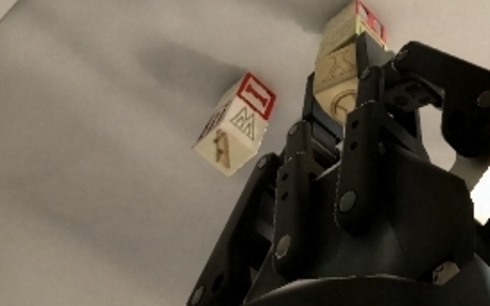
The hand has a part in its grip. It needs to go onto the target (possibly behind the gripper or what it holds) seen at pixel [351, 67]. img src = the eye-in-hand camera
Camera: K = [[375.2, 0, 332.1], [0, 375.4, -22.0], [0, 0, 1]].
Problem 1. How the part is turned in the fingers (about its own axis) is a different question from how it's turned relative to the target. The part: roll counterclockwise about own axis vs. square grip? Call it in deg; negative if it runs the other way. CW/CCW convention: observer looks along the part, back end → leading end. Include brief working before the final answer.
Across its leading end, its midline runs from (328, 79) to (376, 58)
Square in the fingers, that would run from (332, 84) to (372, 52)
So it's rolled about 16° clockwise
So: -16
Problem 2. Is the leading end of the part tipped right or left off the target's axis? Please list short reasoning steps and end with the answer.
Leading end at (352, 69)
30 mm back along its center line: (354, 104)
If it were straight, that would be at (350, 101)
The difference has a component of 4.9 px right
At about 2.09 px/mm, that's 4.9 / 2.09 = 2.3 mm
Its back end leans asin(2.3 / 30) = 4° that way, so its leading end points left
So: Left
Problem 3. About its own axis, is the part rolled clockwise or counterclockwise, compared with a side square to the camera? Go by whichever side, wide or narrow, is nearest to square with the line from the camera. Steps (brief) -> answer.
Across its leading end, its midline runs from (328, 79) to (376, 58)
Square to the camera, that would run from (324, 70) to (379, 67)
So it's rolled about 23° counterclockwise
So: Counterclockwise
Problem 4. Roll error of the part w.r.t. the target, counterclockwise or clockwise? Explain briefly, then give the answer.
Across its leading end, its midline runs from (328, 79) to (376, 58)
Matched to the target, that would run from (331, 84) to (373, 53)
So it's rolled about 14° clockwise
So: Clockwise
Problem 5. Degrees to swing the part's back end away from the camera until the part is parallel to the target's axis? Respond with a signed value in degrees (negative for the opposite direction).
-3
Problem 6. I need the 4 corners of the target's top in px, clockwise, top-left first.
(313, 64), (355, 32), (390, 70), (348, 100)
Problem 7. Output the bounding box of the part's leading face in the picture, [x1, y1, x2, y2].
[315, 36, 388, 99]
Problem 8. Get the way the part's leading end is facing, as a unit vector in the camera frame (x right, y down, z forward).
[0.01, -0.34, 0.94]
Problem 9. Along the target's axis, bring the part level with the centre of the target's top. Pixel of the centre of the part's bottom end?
(352, 66)
